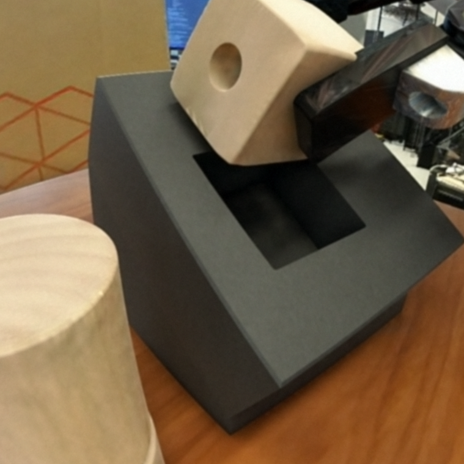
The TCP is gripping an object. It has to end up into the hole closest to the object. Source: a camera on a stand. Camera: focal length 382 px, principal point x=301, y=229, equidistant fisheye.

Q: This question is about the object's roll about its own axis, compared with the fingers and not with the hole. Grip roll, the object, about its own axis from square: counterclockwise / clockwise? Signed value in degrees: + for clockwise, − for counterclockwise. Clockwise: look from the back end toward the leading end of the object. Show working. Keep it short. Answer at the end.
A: Across its leading end, its midline runs from x=213, y=88 to x=274, y=165
Square in the fingers, that would run from x=213, y=88 to x=275, y=165
So it's rolled about 1° clockwise
=> 1
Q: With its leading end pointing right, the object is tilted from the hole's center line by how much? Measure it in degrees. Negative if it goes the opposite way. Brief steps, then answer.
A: Leading end at x=241, y=123
30 mm back along its center line: x=307, y=18
If it were straight, that would be at x=295, y=15
The difference has a component of 10.9 px right
At about 4.82 px/mm, that's 10.9 / 4.82 = 2.3 mm
Its back end leans asin(2.3 / 30) = 4° that way, so its leading end points left
=> -4
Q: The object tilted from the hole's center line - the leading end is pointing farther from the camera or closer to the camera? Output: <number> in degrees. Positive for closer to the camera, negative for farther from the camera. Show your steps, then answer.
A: If it were straight, the object would be seen about 56° from end-on
It's seen about 61° from end-on
Its back end leans 61 - 56 = 5° farther from the camera, so its leading end points closer to the camera
=> 5
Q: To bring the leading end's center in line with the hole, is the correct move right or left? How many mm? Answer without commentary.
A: 16.3 mm right
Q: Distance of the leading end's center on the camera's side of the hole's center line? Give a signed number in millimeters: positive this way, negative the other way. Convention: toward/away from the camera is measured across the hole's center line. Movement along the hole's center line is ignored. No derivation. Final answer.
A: -12.3
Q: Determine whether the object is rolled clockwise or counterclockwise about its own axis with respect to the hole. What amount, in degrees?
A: 0 degrees
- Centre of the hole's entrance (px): x=283, y=192
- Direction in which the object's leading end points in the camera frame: [-0.52, 0.61, 0.60]
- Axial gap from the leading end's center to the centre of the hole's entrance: 2.7 mm
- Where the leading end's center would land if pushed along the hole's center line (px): x=237, y=131
